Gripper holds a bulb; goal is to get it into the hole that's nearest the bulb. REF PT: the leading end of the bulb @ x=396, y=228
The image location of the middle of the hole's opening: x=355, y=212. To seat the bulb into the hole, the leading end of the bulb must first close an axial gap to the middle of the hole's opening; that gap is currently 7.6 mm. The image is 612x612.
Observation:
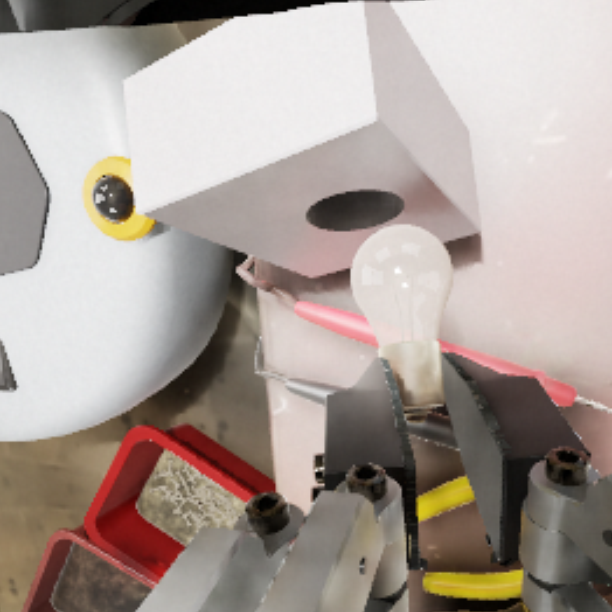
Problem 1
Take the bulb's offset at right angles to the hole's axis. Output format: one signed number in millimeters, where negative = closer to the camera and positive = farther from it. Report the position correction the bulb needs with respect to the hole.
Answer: 5
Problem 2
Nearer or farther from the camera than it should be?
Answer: nearer
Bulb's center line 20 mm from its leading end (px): x=404, y=307
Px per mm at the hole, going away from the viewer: 1.5
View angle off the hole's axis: 68.1°
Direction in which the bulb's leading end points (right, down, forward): [-0.10, -0.99, 0.04]
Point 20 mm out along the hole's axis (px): x=364, y=287
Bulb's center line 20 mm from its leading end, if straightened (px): x=405, y=307
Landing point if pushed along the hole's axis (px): x=392, y=198
